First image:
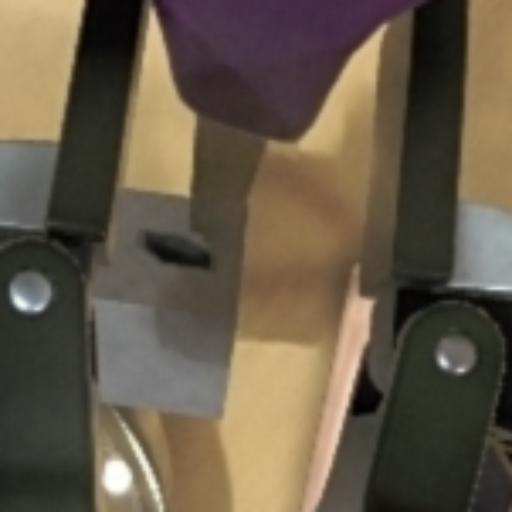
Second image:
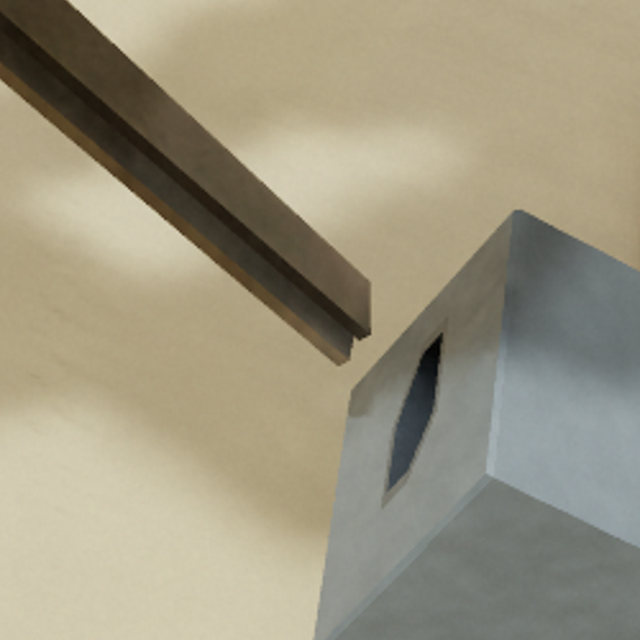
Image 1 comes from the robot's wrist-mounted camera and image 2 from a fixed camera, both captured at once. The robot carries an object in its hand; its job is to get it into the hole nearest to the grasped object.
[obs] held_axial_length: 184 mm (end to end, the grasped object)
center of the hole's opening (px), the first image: (177, 250)
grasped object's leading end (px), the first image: (210, 236)
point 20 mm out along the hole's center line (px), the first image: (180, 193)
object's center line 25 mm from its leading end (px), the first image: (217, 196)
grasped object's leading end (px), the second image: (361, 330)
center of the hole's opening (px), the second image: (415, 411)
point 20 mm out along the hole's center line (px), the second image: (222, 317)
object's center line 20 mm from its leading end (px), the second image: (209, 197)
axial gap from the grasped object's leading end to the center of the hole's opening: 6.4 mm
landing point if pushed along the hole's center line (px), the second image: (421, 359)
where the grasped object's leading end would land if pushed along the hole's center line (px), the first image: (208, 253)
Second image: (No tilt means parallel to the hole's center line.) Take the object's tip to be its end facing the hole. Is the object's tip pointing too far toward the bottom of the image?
Yes
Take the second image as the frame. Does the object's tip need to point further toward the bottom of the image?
No
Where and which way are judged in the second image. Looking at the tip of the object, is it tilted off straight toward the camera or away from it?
Away
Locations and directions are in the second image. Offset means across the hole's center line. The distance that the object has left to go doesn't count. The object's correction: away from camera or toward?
Toward the camera.
